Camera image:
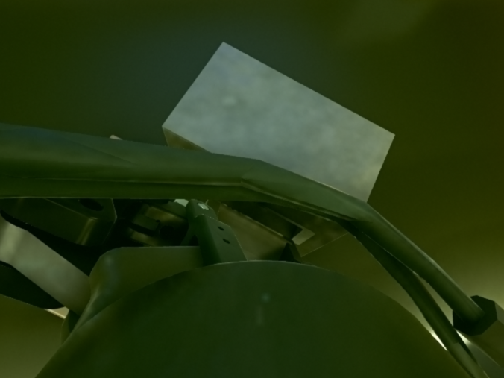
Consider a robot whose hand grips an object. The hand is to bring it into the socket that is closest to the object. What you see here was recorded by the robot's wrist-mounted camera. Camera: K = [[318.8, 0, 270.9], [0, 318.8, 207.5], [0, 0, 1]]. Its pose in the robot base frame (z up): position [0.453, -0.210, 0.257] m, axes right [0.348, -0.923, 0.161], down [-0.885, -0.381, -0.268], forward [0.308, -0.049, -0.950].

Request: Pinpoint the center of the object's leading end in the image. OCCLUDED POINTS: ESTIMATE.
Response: (249, 225)
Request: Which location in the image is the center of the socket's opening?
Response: (256, 213)
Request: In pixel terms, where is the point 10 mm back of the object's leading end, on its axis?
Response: (241, 241)
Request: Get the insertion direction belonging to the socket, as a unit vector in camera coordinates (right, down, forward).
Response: [0.45, -0.84, 0.31]
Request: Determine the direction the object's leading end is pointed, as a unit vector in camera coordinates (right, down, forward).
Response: [0.42, -0.83, 0.38]
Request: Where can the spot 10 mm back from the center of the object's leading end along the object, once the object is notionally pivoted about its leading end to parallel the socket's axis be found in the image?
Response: (241, 241)
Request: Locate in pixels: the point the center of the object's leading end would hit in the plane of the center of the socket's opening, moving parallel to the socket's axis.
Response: (258, 210)
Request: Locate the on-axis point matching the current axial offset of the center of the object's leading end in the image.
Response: (248, 228)
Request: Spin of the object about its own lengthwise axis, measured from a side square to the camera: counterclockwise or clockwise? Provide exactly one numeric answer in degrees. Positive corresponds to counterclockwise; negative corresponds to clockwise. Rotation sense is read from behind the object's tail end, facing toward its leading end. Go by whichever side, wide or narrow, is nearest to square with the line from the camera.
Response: -9
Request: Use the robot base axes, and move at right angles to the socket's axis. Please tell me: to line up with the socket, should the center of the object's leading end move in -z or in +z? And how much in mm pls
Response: 8 mm -z
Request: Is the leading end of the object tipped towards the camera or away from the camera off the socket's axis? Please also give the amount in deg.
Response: 4° away
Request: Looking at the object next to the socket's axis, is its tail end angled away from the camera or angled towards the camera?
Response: Towards
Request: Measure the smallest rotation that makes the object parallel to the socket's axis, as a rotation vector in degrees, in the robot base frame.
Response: [0, -4, -1]
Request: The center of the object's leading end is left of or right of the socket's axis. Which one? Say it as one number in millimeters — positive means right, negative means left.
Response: 0
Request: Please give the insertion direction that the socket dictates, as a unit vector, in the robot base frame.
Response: [0.99, -0.11, 0.00]
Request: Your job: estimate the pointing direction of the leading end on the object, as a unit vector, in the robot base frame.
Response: [0.99, -0.09, -0.07]
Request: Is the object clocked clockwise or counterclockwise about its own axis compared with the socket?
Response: Clockwise
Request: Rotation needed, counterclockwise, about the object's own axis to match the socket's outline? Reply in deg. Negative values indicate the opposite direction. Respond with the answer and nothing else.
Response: 11
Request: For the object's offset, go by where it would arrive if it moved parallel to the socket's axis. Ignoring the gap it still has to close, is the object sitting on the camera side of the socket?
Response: Yes
